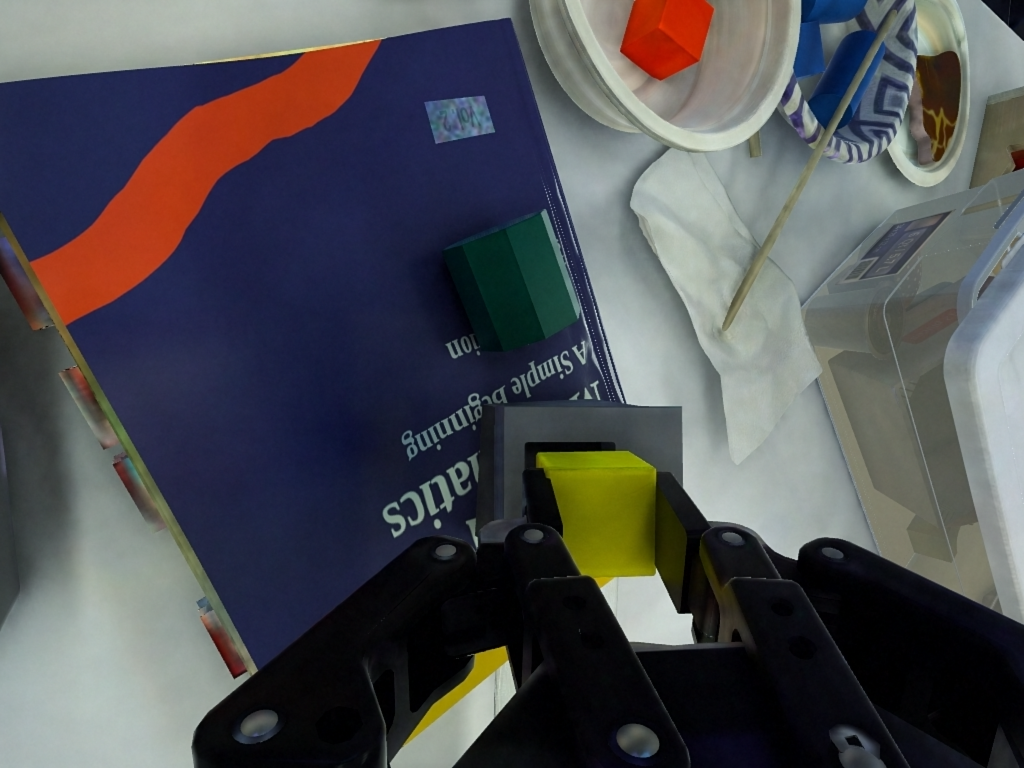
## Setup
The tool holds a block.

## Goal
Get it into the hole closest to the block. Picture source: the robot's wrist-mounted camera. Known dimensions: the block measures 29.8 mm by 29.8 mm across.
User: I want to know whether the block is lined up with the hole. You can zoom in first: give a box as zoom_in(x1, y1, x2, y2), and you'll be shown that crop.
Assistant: zoom_in(500, 390, 690, 580)
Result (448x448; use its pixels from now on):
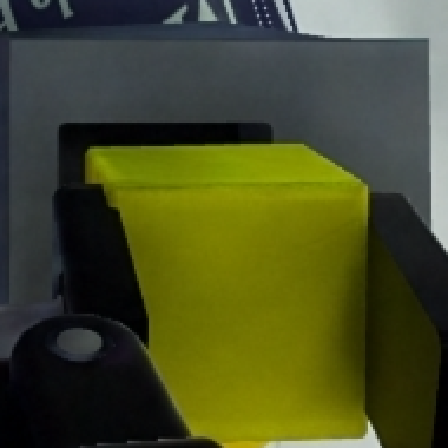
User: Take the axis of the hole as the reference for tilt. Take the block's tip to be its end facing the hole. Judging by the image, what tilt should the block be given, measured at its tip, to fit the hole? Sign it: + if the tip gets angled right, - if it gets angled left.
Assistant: -4°
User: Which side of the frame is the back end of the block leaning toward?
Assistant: Left
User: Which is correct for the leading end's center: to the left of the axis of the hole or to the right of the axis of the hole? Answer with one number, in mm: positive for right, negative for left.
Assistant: 2.0
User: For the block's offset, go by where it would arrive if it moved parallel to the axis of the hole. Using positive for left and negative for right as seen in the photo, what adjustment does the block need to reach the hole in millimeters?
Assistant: +2.0 mm
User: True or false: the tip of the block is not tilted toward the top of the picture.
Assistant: False
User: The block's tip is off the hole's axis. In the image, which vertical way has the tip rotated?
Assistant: Up
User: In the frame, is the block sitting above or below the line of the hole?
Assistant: Below
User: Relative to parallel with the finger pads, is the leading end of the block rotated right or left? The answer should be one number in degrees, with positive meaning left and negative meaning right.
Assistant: 1
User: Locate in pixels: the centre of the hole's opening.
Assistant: [166, 232]
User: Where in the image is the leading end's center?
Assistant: [195, 254]
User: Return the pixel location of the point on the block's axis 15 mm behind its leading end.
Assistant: [216, 282]
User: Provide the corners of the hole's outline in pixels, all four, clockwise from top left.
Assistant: [57, 122], [272, 122], [273, 340], [57, 345]
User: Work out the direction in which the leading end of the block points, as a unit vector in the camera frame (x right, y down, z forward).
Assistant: [-0.05, -0.04, 1.00]
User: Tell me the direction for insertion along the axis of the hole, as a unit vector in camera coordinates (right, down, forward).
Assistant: [-0.12, 0.05, 0.99]
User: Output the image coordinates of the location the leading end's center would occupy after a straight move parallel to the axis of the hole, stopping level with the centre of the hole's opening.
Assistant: [180, 245]
